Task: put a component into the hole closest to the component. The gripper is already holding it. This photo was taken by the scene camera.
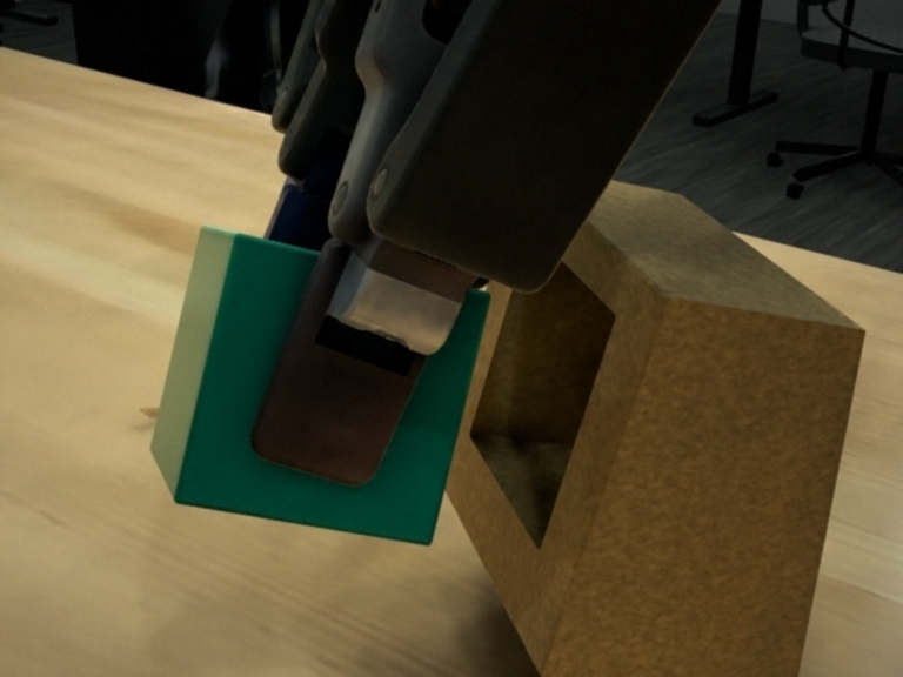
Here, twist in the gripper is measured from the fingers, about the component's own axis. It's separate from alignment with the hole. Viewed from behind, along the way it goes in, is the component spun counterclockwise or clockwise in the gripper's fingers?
counterclockwise
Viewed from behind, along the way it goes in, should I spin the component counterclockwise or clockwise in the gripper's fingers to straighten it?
clockwise
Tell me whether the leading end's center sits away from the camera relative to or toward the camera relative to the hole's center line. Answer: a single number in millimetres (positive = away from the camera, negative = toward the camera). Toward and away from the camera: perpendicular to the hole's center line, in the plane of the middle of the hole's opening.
-0.6
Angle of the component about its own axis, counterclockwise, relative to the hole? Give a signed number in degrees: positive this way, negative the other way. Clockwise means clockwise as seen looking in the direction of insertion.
16
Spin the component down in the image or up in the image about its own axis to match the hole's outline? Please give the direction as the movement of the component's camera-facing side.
down
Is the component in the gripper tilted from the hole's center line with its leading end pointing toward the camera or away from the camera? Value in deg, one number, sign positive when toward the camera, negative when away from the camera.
1
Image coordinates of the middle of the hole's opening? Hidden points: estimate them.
[534, 382]
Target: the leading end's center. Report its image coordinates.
[425, 401]
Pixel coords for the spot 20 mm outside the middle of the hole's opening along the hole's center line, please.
[436, 368]
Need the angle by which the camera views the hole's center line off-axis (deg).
67
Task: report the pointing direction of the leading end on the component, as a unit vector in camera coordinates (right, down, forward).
[0.92, 0.21, 0.32]
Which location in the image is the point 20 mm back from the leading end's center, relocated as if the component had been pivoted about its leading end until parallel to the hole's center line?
[321, 387]
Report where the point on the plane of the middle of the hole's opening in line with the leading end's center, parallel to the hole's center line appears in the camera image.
[531, 415]
